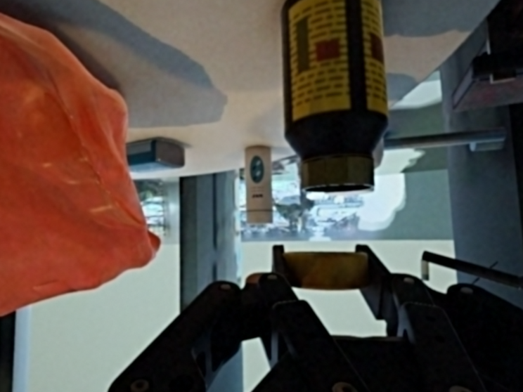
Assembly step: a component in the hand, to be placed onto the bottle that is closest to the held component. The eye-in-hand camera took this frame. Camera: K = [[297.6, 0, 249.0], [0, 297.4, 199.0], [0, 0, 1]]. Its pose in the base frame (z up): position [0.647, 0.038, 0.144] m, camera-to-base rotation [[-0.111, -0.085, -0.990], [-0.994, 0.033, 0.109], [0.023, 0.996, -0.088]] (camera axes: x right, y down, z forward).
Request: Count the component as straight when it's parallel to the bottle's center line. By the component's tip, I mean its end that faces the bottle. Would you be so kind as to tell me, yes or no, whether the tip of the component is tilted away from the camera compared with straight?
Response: Yes
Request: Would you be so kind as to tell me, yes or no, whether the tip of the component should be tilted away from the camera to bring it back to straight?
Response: No
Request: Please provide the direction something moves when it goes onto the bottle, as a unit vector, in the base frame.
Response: [0.00, 0.00, -1.00]
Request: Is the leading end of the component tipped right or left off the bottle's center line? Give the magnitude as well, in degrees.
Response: 1° right
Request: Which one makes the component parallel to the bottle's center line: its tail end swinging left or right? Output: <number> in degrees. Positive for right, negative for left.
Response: 1
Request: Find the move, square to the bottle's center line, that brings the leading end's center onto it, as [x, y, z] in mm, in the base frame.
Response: [0.8, -8.3, 0.0]
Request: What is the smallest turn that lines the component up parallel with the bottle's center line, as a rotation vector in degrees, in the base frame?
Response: [1, -3, 0]
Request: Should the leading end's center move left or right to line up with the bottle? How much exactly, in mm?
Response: 8 mm right
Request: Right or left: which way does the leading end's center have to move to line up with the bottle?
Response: right
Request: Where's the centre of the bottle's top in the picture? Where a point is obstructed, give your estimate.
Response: (337, 189)
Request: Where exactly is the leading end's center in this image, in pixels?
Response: (323, 251)
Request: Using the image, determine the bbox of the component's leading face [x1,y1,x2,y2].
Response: [281, 250, 367, 253]
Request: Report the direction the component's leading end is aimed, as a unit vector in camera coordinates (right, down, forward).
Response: [0.01, -0.99, 0.15]
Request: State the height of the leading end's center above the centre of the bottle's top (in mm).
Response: 31
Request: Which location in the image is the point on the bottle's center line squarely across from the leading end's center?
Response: (340, 251)
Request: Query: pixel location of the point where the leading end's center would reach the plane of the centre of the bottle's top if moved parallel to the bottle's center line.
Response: (320, 190)
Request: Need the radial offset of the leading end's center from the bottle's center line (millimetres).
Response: 8
